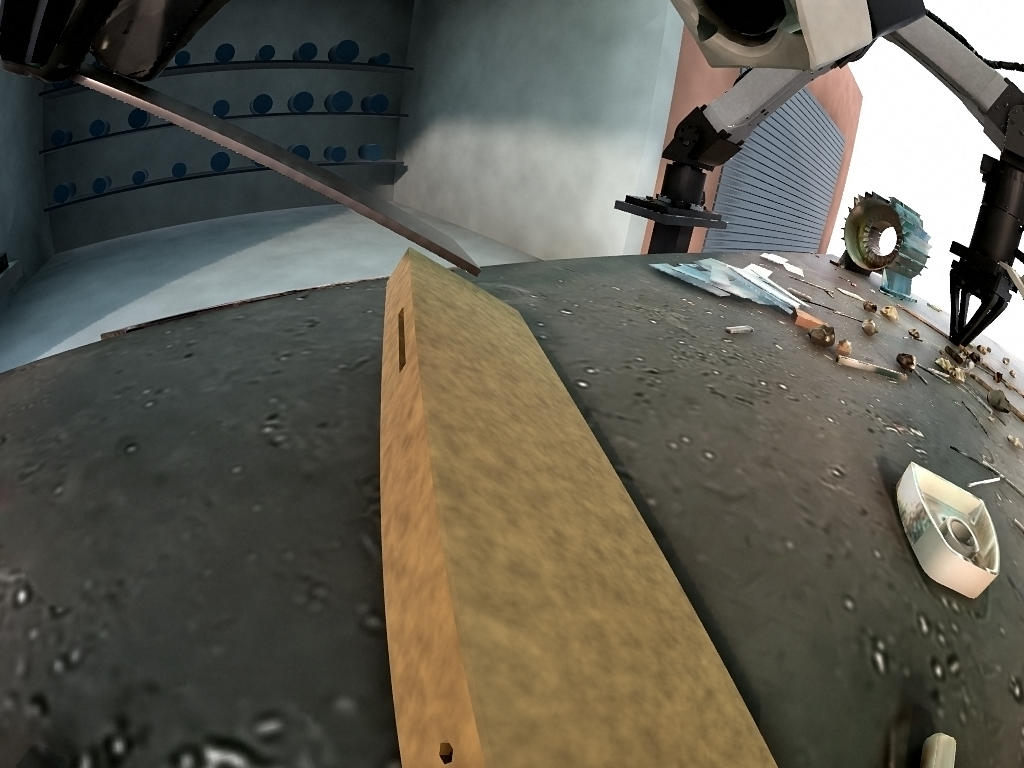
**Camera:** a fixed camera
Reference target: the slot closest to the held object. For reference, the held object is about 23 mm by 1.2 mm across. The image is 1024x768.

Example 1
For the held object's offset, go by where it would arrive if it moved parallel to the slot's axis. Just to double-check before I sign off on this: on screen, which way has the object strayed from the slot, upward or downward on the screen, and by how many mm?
Upward, 16.4 mm
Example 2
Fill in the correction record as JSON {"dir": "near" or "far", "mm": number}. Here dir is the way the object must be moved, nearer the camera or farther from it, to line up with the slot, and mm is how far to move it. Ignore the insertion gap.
{"dir": "far", "mm": 13.4}
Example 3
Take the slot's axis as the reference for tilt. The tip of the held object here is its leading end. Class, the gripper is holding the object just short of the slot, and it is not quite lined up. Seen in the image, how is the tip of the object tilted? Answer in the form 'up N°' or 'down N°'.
up 2°
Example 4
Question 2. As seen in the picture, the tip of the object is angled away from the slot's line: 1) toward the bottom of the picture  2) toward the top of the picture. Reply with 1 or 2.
2
